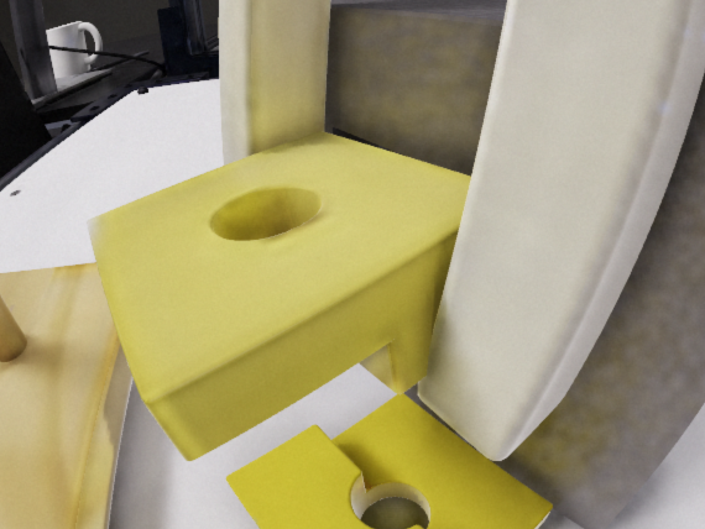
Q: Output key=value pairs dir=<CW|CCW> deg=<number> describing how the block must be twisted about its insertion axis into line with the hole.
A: dir=CW deg=5
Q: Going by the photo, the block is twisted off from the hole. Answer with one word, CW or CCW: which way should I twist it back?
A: CW
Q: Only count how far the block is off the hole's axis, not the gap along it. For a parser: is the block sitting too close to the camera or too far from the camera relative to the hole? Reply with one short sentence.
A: It is too close to the camera.
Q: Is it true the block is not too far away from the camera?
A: Yes
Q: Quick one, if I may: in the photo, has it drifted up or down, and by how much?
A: Up, 1.4 mm
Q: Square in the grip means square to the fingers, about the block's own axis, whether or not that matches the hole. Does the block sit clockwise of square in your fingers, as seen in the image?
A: No
